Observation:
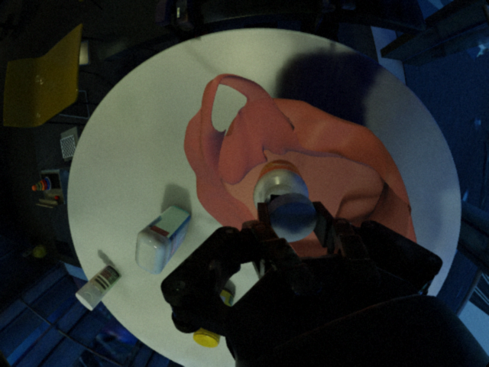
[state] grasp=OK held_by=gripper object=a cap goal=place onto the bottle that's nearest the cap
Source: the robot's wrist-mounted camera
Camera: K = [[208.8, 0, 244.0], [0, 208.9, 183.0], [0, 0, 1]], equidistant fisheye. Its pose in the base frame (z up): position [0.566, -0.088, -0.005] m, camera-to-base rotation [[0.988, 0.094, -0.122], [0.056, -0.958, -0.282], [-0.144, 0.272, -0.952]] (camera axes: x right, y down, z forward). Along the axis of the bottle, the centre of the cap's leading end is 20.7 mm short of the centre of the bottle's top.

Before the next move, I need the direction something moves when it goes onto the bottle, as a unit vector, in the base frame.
[0.00, 0.00, -1.00]
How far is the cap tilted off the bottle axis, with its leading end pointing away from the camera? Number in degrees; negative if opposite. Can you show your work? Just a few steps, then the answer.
Leading end at (289, 214)
10 mm back along its center line: (291, 222)
If it were straight, that would be at (290, 219)
The difference has a component of 2.9 px away from the camera
At about 1.19 px/mm, that's 2.9 / 1.19 = 2.4 mm
Its rear end leans asin(2.4 / 10) = 14° that way, so its leading end points toward the camera
=> -14
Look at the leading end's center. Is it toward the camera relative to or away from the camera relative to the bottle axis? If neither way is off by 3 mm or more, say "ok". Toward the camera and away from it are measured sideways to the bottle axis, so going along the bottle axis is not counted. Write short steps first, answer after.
Leading end at (289, 214), bottle at (281, 206)
Gap along the axis ≈ 20.7 mm
Pushed straight on, it lands at (288, 204)
Its miss has a component of 1.2 px toward the camera
Scale that way ≈ 1.05 px/mm
Offset = 1.2 / 1.05 = 1.1 mm
=> ok
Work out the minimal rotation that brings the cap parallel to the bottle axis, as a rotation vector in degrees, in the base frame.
[-12, -8, 0]
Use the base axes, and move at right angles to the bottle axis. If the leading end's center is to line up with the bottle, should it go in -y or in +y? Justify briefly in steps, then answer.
Move right ≈ -6.4 mm, along [0.98, 0.21, 0.00]
Move away from the camera ≈ 1.1 mm, along [0.21, -0.98, 0.00]
y: -6.4 × 0.21 + 1.1 × -0.98 = -2.4 mm
=> -y
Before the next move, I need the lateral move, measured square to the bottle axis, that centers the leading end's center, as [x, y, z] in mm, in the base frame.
[-6.0, -2.5, 0.0]
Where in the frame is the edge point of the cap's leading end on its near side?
(288, 193)
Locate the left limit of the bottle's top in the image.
(263, 208)
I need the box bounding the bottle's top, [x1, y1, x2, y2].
[264, 189, 298, 222]
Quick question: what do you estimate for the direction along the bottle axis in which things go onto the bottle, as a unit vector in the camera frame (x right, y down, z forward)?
[0.14, -0.27, 0.95]
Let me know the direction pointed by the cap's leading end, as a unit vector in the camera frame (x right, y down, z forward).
[0.01, -0.48, 0.88]
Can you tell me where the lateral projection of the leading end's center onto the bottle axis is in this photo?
(281, 216)
